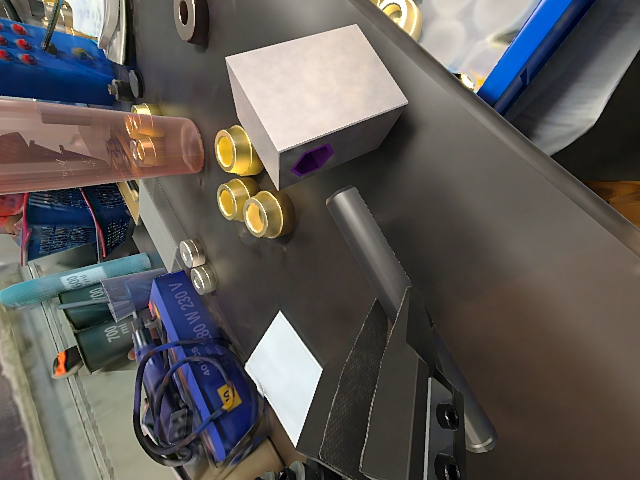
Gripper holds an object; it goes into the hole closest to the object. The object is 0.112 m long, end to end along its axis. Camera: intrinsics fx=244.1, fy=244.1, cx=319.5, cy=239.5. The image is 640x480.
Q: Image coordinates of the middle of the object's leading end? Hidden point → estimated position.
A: [340, 193]
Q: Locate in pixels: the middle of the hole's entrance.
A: [312, 161]
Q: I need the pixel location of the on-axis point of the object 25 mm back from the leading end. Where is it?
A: [367, 242]
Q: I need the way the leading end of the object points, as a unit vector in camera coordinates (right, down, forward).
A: [-0.47, -0.87, 0.14]
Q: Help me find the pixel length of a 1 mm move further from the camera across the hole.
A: 0.9
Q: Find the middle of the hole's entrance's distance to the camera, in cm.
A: 11.8 cm
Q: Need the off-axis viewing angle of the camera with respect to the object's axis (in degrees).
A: 75
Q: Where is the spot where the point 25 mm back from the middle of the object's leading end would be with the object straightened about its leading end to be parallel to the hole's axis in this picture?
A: [368, 242]
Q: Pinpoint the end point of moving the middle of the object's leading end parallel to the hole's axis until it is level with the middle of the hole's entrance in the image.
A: [318, 157]
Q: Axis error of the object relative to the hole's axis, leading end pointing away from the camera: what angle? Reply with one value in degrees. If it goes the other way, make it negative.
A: +1
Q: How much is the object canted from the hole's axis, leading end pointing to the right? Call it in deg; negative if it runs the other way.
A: +1
